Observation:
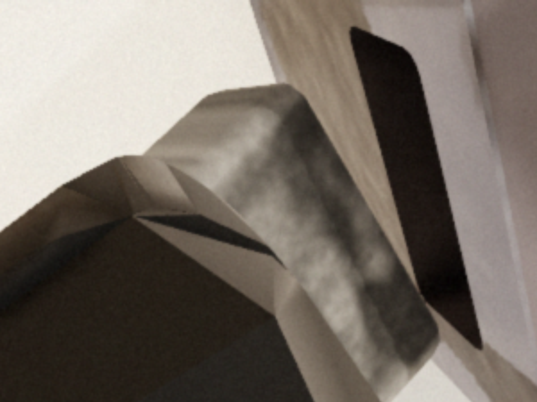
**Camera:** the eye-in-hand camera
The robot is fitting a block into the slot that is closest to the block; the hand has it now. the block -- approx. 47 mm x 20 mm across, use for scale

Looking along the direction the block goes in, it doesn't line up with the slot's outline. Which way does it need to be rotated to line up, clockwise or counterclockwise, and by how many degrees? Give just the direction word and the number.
clockwise 6.2
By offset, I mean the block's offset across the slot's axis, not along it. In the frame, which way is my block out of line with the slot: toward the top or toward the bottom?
top
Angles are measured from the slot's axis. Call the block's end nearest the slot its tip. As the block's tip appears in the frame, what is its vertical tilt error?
Tip tilted up
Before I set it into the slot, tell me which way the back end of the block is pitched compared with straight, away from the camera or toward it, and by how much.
Toward the camera by 15.1°
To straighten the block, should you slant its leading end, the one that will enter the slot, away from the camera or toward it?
toward
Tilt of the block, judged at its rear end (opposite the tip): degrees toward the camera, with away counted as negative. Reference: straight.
15.1°
